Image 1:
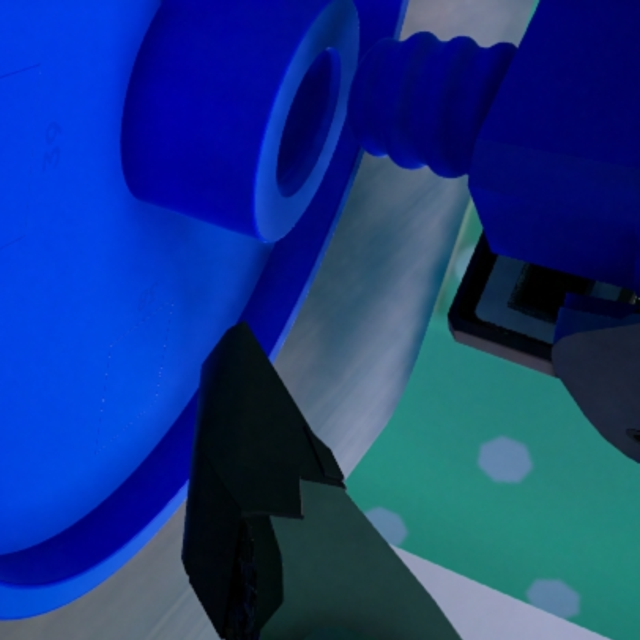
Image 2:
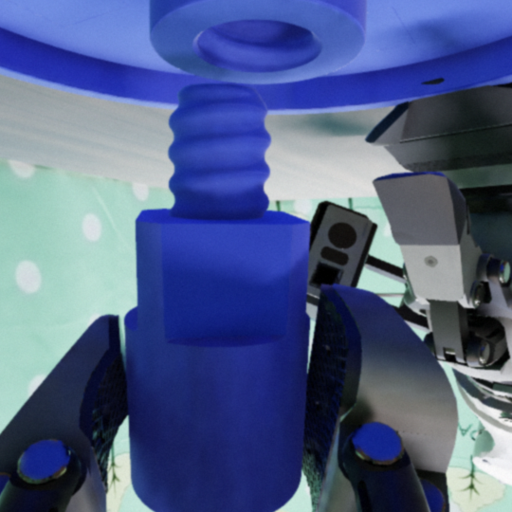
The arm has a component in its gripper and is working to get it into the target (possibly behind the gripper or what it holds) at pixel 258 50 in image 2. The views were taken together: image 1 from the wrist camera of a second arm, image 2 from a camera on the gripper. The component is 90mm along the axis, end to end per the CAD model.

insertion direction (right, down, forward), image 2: [0.02, -1.00, -0.10]
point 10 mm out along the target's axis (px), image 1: [364, 139]
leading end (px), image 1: [367, 90]
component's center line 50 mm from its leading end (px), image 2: [218, 317]
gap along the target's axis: 7.7 mm
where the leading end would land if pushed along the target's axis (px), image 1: [324, 79]
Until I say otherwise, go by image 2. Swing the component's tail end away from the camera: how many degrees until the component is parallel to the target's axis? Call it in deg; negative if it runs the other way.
-9
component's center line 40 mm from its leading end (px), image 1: [622, 137]
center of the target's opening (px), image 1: [308, 124]
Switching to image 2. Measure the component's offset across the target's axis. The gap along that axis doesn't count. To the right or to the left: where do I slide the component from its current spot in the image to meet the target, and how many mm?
To the right, 7.9 mm
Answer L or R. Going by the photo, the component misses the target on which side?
L
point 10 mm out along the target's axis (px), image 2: [257, 100]
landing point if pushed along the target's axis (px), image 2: [220, 51]
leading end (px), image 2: [219, 89]
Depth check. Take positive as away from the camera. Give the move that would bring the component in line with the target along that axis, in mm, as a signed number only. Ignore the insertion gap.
-1.4
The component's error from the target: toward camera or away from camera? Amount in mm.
Away from camera, 1.4 mm.
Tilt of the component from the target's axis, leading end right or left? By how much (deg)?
0 deg
